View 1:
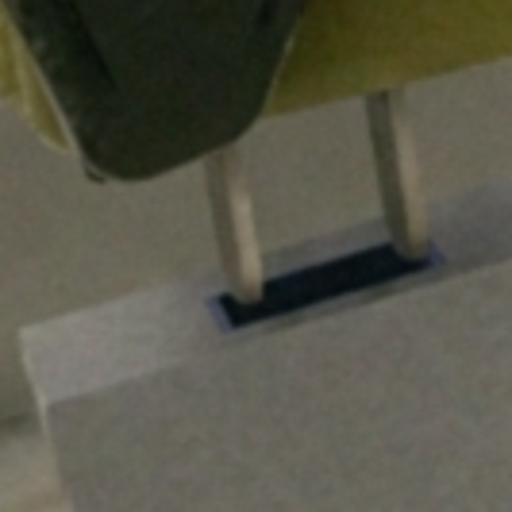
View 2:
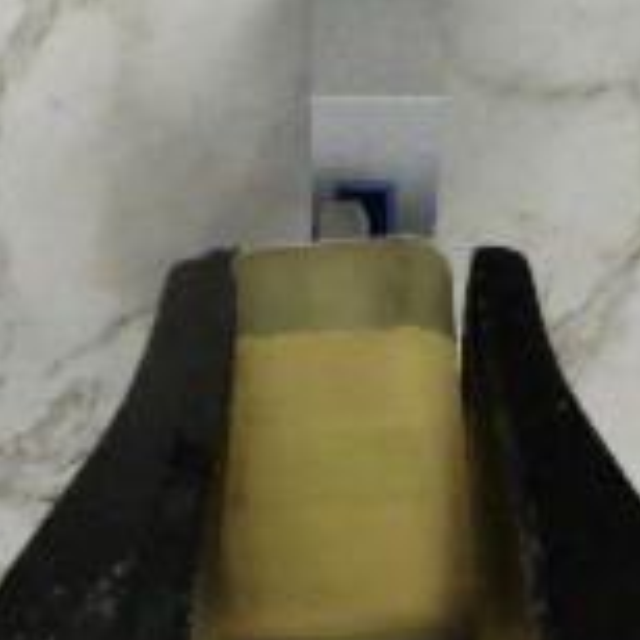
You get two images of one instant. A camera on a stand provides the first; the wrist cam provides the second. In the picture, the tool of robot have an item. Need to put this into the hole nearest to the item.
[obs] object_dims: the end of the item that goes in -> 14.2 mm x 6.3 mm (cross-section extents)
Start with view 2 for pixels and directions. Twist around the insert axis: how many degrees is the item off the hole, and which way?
7°, counterclockwise

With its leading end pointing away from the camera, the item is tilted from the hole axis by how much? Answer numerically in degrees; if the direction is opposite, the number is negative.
-5

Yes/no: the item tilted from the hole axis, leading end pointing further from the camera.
no

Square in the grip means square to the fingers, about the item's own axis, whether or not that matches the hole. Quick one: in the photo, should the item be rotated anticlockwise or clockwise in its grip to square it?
It should be rotated clockwise in its grip.

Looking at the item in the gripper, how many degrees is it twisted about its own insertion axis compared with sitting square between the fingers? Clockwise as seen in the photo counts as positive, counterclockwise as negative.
-6°

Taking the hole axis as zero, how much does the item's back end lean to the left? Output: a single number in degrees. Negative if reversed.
0
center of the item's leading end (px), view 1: [328, 275]
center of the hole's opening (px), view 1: [324, 281]
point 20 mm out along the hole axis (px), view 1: [255, 28]
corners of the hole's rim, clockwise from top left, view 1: [215, 296], [413, 235], [435, 265], [233, 329]
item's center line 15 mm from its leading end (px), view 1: [295, 80]
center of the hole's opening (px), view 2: [363, 227]
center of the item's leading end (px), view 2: [348, 234]
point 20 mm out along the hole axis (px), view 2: [365, 342]
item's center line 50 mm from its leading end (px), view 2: [353, 585]
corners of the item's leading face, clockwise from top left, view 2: [322, 201], [362, 198], [372, 264], [335, 267]
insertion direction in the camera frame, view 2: [-0.02, -0.73, 0.68]
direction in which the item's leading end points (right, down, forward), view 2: [-0.03, -0.79, 0.61]
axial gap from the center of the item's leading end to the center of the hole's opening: 1.1 mm
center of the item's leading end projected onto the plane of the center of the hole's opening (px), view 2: [348, 228]
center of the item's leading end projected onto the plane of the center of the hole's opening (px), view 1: [332, 289]

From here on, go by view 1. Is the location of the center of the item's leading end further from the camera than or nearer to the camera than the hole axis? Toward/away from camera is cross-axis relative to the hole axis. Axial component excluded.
nearer

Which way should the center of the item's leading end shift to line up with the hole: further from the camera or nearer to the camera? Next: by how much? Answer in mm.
further, 2.1 mm
